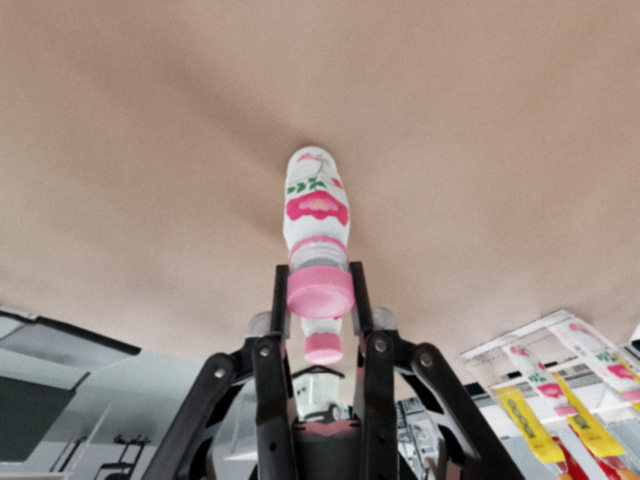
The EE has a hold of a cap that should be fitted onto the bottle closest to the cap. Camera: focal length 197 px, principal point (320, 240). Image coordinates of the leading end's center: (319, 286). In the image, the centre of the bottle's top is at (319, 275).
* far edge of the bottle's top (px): (321, 292)
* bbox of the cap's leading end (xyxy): [285, 265, 354, 302]
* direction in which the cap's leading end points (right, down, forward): [-0.04, -0.70, 0.71]
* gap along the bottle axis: 8.9 mm
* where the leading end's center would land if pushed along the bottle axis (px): (319, 275)
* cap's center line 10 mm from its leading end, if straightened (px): (321, 300)

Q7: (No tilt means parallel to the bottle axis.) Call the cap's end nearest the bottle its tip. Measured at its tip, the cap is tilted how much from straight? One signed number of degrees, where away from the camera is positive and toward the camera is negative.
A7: -6.5°

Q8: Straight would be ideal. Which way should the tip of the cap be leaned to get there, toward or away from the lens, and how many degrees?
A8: Away from the lens, 6.5°

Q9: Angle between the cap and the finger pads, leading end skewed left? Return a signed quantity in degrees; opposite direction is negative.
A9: -0.2

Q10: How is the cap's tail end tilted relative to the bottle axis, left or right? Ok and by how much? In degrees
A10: left, 1.2°
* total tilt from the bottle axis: 6.6°
